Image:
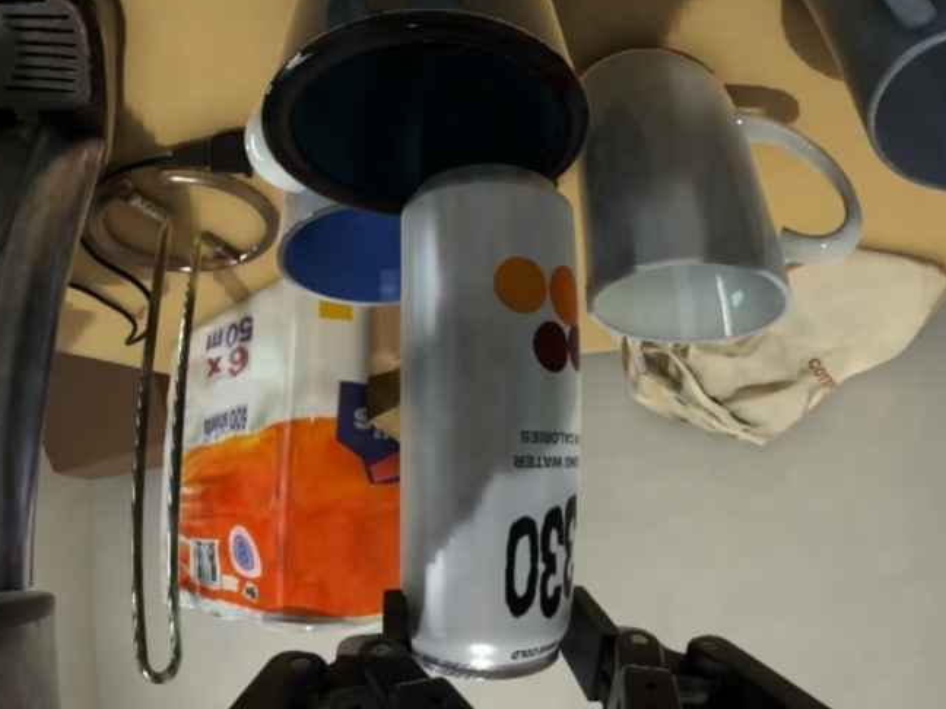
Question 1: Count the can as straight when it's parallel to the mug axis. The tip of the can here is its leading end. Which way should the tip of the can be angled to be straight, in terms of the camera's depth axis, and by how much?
Away from the camera, 8.5°

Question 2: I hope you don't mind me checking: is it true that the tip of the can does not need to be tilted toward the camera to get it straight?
Yes

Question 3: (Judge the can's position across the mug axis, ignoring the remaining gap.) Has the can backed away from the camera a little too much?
Yes

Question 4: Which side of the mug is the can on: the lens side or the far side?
the far side

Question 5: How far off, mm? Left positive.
-19.1 mm
